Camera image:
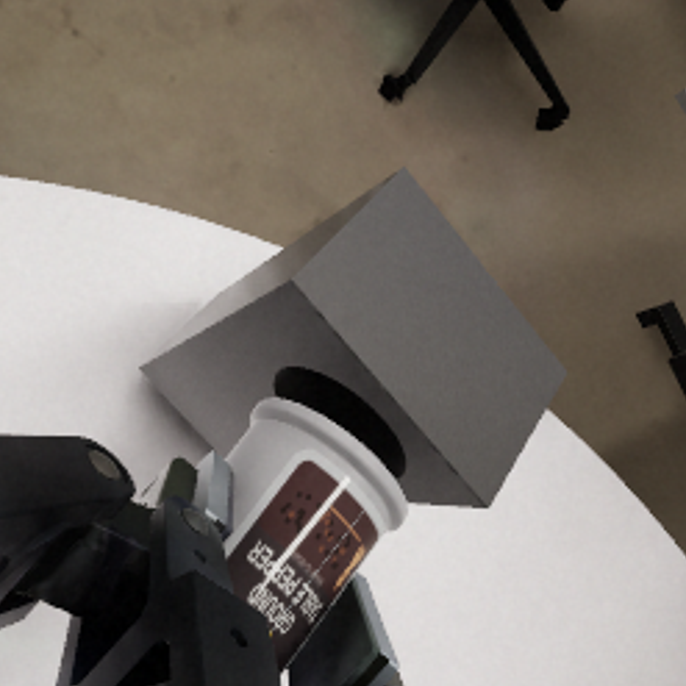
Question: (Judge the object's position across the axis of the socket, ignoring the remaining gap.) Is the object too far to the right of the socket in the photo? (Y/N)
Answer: Y

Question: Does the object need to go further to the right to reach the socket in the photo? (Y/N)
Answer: N

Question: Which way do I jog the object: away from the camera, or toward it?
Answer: away

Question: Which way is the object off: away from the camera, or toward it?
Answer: toward

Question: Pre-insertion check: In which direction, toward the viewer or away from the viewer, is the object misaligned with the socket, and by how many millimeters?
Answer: Toward the viewer, 18.4 mm

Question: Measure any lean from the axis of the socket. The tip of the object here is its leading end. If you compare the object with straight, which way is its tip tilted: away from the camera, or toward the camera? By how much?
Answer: Toward the camera, 3 degrees

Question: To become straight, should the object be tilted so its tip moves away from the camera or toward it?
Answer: It should be tilted so its tip moves away from the camera.
